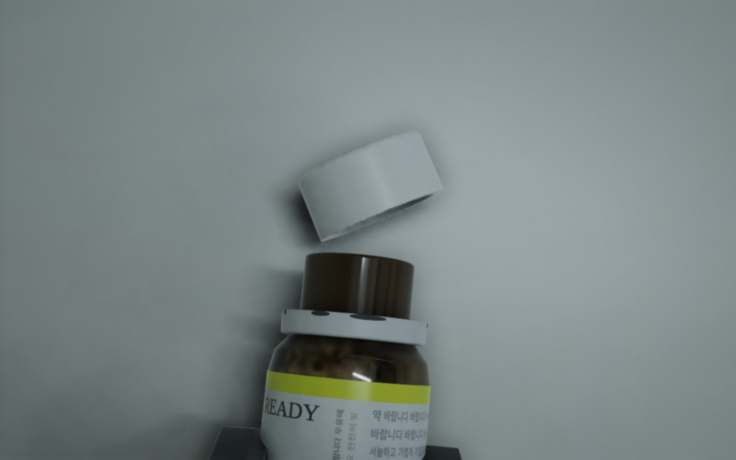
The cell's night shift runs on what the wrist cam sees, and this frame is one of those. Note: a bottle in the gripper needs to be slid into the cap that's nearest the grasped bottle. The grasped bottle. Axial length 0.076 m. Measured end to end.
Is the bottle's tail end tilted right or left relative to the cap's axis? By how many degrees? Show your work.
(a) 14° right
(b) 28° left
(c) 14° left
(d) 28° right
Leading end at [360, 260]
20 mm back along its center line: [347, 395]
If it were straight, that would be at [411, 384]
The difference has a component of 62.8 px left
At about 6.78 px/mm, that's 62.8 / 6.78 = 9.3 mm
Its tail end leans asin(9.3 / 20) = 28° that way, so its leading end points right
Answer: b

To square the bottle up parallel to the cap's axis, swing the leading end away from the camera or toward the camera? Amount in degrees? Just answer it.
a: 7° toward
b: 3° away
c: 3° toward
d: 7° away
a

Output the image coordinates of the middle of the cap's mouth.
[382, 215]

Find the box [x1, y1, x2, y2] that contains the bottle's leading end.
[305, 251, 414, 267]

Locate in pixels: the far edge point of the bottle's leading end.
[361, 266]

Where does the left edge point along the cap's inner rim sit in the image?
[331, 237]

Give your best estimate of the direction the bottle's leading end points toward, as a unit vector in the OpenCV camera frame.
[0.09, -0.98, 0.15]

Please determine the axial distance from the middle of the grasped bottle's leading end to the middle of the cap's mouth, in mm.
5.4 mm

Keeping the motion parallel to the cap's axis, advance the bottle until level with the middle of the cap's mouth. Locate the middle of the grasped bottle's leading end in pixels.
[346, 226]
